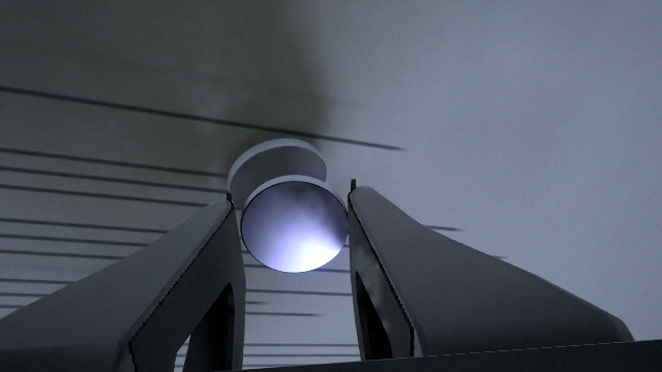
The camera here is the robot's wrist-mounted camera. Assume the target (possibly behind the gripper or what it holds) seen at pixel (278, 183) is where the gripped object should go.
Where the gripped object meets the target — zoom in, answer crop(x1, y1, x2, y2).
crop(200, 100, 400, 300)
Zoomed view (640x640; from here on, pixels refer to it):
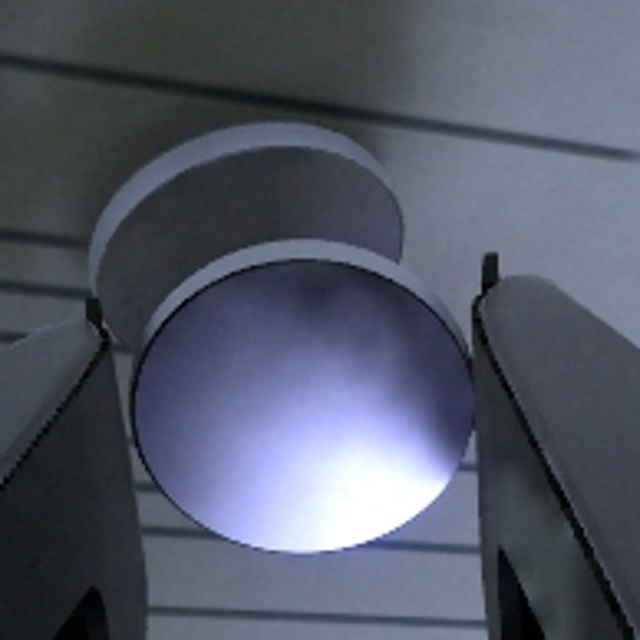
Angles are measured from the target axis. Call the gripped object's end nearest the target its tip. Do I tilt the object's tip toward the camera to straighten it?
Yes.
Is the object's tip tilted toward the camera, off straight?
No.
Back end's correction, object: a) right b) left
a
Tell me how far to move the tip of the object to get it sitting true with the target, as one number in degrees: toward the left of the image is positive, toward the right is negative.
9°
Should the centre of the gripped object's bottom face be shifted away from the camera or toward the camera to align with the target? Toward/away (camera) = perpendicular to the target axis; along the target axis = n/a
away
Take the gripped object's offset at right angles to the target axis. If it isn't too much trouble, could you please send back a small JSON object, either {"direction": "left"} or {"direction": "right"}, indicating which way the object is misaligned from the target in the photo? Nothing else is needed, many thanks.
{"direction": "right"}
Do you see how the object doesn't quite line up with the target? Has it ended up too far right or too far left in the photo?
It's ended up too far right.
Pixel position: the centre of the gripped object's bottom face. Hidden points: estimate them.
[302, 383]
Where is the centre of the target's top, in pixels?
[252, 266]
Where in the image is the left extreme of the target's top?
[98, 318]
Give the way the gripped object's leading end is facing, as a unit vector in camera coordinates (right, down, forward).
[-0.06, -0.47, 0.88]
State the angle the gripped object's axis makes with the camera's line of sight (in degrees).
31°
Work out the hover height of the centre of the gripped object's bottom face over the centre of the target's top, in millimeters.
12.3 mm
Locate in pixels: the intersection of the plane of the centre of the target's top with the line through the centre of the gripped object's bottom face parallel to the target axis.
[254, 238]
